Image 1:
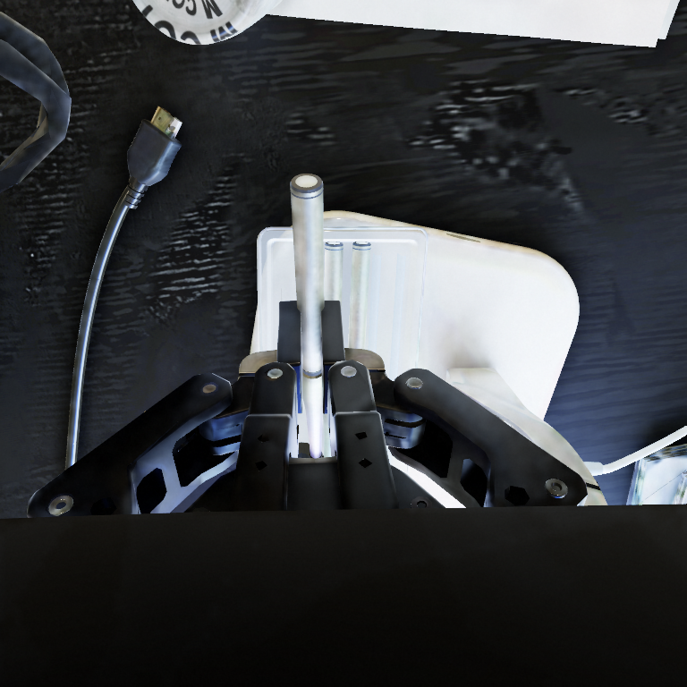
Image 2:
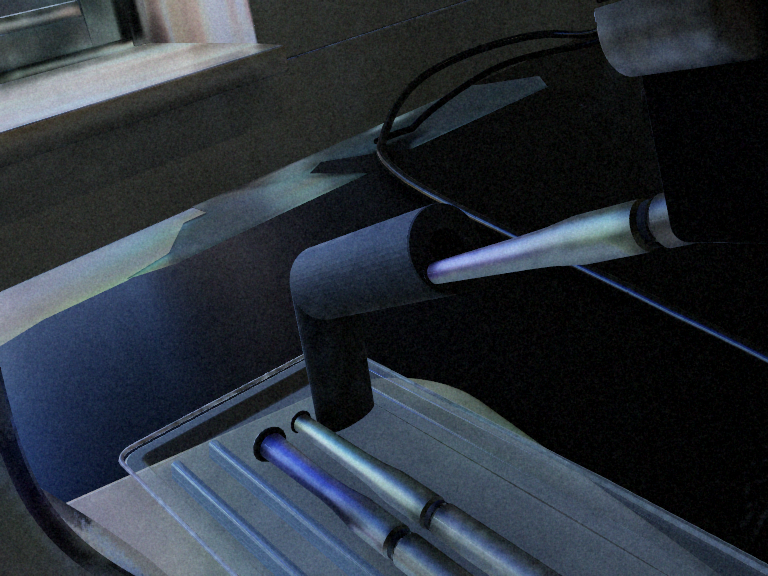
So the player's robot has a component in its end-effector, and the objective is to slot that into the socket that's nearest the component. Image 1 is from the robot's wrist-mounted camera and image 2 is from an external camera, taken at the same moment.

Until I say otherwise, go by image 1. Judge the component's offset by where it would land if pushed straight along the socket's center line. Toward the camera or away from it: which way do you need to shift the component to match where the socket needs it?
Toward

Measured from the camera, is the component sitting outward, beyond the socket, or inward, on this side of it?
Outward

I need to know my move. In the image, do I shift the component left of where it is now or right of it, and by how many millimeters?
Left of it, 6.7 mm

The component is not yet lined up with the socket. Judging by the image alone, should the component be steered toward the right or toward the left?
Toward the left

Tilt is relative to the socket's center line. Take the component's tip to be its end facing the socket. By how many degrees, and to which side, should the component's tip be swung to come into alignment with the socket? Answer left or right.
2 degrees, left

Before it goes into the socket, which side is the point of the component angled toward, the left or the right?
It's angled toward the right.

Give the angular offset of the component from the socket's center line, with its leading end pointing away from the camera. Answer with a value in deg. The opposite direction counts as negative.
-1
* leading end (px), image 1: (315, 454)
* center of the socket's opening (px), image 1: (300, 462)
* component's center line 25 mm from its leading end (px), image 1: (314, 422)
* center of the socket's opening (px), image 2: (446, 248)
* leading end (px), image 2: (433, 273)
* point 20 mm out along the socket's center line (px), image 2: (503, 233)
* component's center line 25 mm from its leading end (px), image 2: (509, 256)
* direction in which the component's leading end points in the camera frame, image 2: [-0.58, 0.13, 0.81]
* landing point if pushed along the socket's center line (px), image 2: (432, 273)
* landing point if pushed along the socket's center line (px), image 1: (315, 455)
